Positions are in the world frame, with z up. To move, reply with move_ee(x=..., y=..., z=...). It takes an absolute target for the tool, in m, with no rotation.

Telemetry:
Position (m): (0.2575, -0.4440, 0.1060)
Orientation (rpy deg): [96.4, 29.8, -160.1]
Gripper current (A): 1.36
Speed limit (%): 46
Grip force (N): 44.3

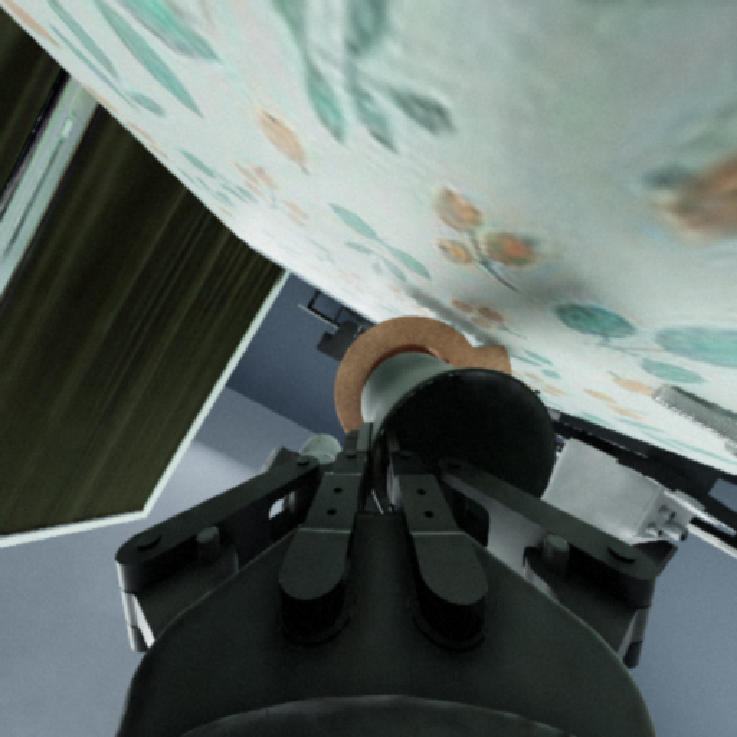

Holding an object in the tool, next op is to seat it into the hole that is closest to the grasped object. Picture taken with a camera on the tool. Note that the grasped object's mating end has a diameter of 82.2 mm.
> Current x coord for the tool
0.2575
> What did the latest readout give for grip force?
44.3 N
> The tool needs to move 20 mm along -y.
move_ee(x=0.2575, y=-0.4640, z=0.1060)
